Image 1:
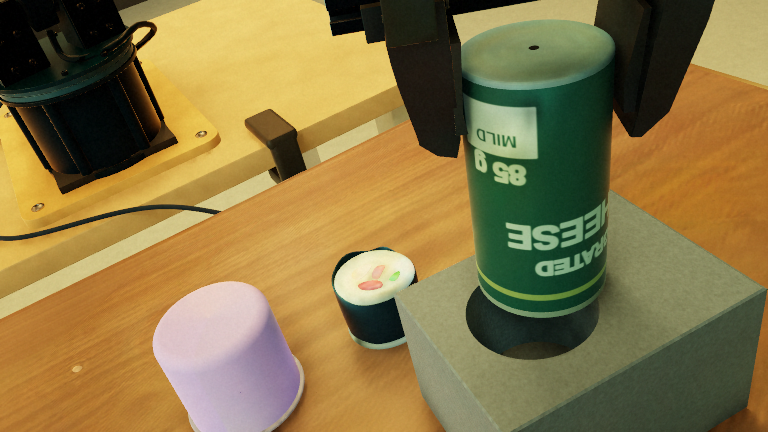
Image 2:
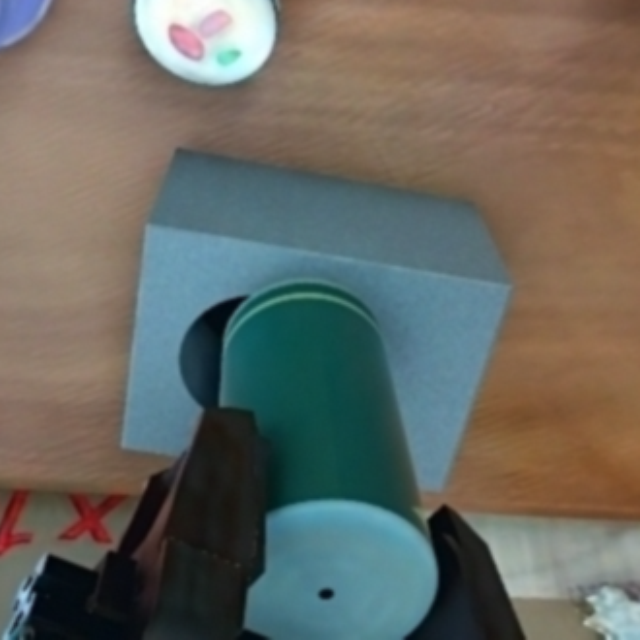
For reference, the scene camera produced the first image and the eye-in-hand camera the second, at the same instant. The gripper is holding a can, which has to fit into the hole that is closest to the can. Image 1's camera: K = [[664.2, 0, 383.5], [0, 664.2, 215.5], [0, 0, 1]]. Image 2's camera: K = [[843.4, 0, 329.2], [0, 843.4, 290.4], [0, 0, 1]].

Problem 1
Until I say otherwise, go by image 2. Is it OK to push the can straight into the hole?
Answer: No. Swing the can's rear end 2° left, pivoting on its leading end. Shift the can 11.2 mm left and 7.2 mm farther from the camera. Then slide it straight in.
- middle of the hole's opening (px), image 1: [530, 308]
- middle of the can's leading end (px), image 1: [540, 274]
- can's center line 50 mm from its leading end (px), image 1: [535, 140]
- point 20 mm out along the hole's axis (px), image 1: [525, 260]
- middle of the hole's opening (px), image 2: [258, 364]
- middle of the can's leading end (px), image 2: [303, 346]
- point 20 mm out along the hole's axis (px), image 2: [254, 411]
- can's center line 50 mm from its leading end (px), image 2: [315, 484]
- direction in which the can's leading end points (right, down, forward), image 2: [-0.07, -0.49, 0.87]
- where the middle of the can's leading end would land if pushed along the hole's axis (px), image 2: [303, 341]
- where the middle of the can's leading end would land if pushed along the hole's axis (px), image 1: [540, 279]
